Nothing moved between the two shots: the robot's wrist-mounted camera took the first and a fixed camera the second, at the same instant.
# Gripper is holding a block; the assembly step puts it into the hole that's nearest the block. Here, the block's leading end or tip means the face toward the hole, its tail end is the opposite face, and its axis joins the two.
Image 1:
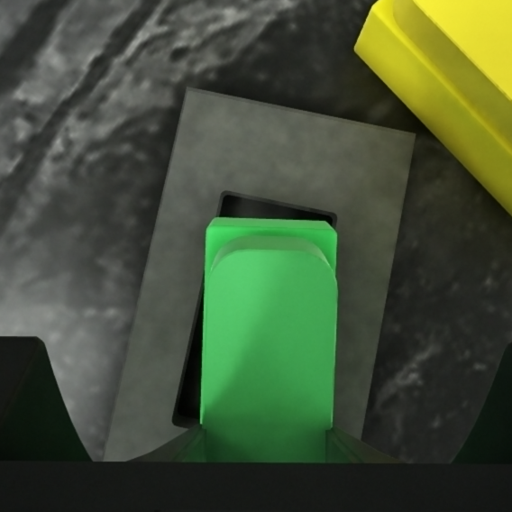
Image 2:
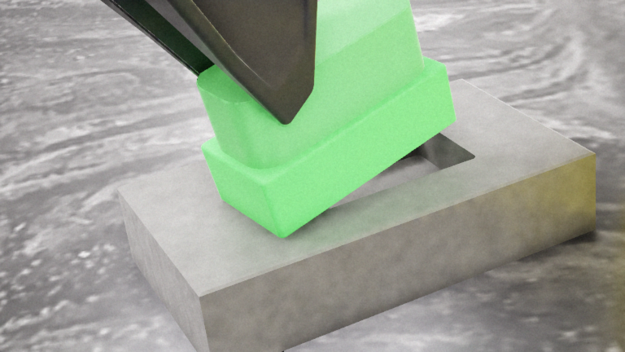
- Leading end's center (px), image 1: [266, 335]
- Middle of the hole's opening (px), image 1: [256, 317]
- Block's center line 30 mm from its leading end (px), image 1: [267, 375]
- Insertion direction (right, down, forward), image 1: [-0.01, 0.14, 0.99]
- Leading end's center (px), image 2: [339, 158]
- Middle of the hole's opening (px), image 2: [347, 169]
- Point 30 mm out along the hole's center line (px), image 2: [336, 72]
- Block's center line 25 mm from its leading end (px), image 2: [316, 83]
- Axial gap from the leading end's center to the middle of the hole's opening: 6.1 mm
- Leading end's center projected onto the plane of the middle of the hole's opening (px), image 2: [341, 178]
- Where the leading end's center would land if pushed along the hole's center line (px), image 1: [266, 333]

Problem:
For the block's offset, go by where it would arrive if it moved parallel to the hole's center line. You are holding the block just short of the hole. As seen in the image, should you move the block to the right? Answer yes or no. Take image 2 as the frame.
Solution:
Yes

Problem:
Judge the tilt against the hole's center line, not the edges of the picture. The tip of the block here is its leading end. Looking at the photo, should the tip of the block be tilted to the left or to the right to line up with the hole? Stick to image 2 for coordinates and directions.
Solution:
To the left.

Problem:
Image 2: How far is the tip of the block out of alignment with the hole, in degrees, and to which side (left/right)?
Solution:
8 degrees, right

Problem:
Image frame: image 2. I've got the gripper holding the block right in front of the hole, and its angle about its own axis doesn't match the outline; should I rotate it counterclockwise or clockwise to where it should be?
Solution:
Rotate it 10° clockwise.

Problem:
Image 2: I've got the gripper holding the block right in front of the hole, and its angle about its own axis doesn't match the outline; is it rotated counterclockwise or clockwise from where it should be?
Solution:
It's rotated 10° counterclockwise from where it should be.

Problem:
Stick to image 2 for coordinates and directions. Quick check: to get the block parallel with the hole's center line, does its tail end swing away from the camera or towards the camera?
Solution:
Away

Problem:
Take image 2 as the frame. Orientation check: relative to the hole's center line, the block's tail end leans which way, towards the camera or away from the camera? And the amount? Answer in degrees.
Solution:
Towards, 7°

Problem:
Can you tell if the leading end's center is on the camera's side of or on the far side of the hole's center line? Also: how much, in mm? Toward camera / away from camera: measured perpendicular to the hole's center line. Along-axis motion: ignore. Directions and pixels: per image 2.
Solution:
Camera's side, 4.8 mm

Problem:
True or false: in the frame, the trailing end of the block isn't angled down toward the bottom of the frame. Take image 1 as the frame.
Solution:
False

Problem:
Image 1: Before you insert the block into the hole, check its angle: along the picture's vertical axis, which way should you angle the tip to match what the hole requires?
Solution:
Down
